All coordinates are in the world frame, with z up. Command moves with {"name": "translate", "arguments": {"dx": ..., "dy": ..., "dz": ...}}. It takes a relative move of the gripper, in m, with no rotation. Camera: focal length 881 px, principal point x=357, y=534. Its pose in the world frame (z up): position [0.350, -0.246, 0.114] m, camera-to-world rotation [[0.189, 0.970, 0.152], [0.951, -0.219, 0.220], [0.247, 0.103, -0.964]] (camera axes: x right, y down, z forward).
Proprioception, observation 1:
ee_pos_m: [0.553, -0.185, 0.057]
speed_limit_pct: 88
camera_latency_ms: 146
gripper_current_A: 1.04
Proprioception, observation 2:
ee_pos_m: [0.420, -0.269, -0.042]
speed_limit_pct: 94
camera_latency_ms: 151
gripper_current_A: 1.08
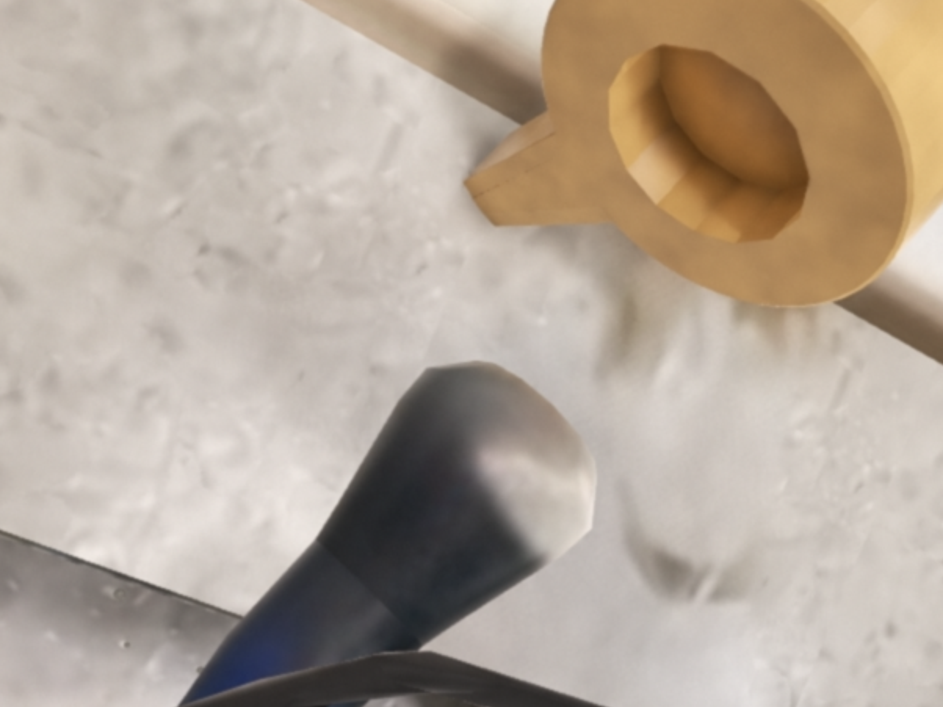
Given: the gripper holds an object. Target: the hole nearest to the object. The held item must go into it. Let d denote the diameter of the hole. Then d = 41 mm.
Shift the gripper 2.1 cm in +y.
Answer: {"name": "translate", "arguments": {"dx": 0.000, "dy": 0.021, "dz": 0.000}}
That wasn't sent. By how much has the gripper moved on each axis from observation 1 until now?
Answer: [-0.133, -0.084, -0.099]
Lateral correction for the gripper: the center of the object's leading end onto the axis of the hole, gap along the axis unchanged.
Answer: {"name": "translate", "arguments": {"dx": -0.009, "dy": -0.006, "dz": 0.001}}
